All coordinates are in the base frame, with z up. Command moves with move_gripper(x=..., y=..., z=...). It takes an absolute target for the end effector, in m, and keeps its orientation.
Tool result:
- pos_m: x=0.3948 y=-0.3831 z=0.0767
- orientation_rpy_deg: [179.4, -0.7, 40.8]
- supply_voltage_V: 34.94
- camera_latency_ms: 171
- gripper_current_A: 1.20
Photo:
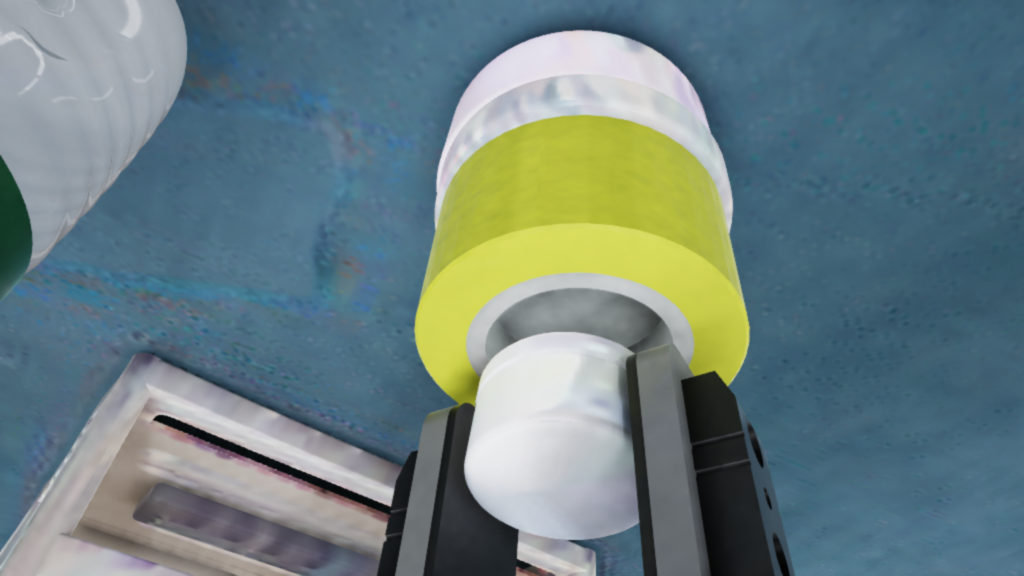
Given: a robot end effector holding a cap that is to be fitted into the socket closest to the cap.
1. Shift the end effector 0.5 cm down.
move_gripper(x=0.3948, y=-0.3831, z=0.0717)
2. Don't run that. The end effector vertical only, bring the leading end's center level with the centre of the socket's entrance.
move_gripper(x=0.3948, y=-0.3831, z=0.0713)
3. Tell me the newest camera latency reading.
171 ms
